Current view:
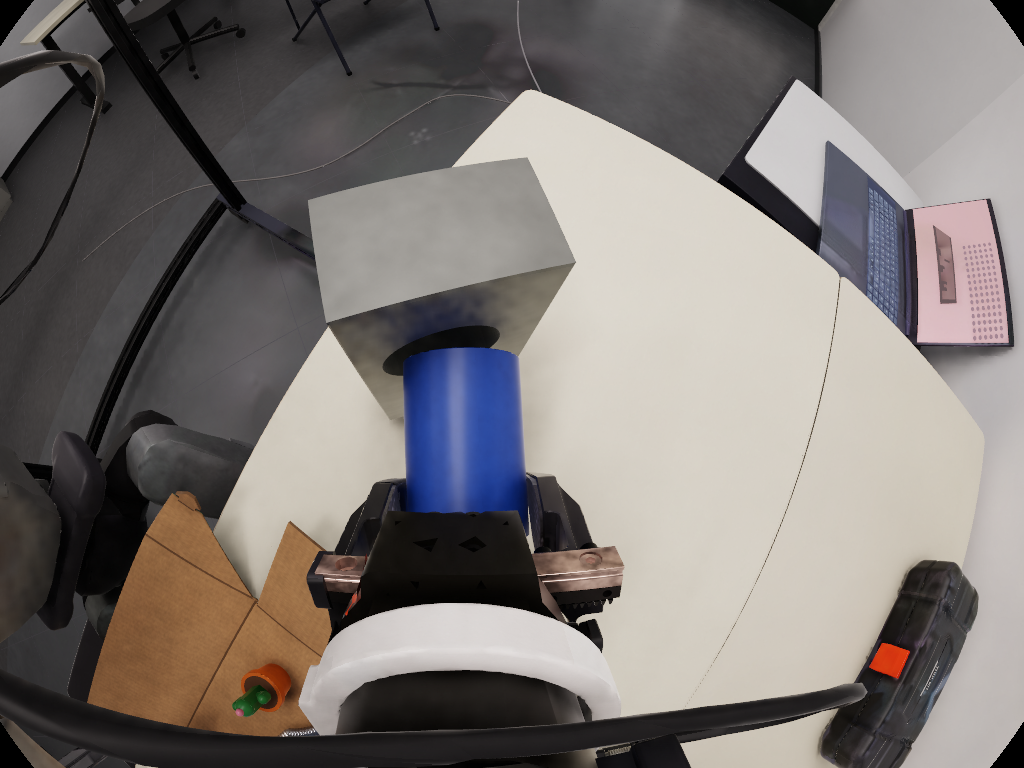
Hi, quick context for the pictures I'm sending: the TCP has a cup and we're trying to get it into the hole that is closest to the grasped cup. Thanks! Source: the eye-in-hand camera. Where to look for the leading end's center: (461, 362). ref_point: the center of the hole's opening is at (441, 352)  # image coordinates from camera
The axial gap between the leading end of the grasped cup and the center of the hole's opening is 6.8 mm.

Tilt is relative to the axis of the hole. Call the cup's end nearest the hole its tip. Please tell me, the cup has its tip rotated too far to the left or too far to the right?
Too far to the right.

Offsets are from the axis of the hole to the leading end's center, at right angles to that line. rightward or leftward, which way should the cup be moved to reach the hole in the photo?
leftward

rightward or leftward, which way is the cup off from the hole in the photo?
rightward

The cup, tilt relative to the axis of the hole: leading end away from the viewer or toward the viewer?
Toward

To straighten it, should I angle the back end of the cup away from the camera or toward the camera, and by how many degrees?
Toward the camera, 2 degrees
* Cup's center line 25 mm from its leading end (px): (463, 420)
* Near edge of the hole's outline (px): (434, 333)
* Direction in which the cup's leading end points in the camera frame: [-0.06, -0.98, 0.17]
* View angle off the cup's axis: 77°
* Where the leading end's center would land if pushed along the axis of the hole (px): (456, 348)
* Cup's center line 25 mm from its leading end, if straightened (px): (478, 417)
